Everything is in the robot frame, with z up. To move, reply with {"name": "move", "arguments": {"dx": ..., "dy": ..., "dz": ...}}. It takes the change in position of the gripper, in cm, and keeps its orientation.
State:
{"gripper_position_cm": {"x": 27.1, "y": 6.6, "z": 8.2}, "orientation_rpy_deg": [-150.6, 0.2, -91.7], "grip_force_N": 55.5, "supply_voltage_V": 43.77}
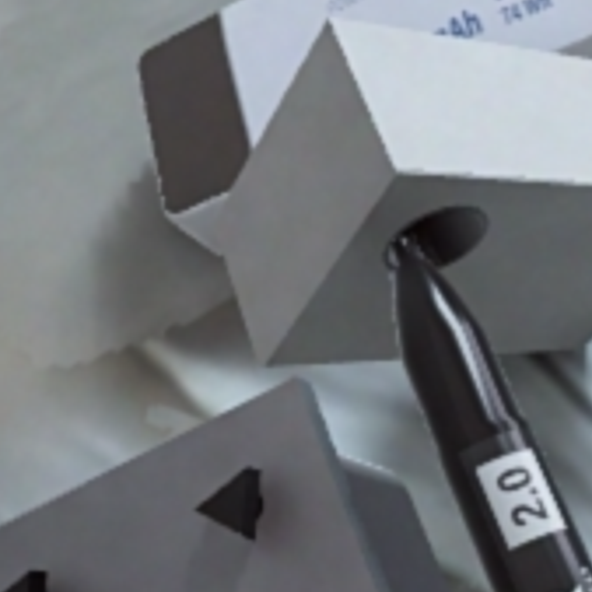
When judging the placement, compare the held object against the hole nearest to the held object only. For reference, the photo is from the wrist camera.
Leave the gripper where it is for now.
{"name": "move", "arguments": {"dx": 0.0, "dy": 0.0, "dz": 0.0}}
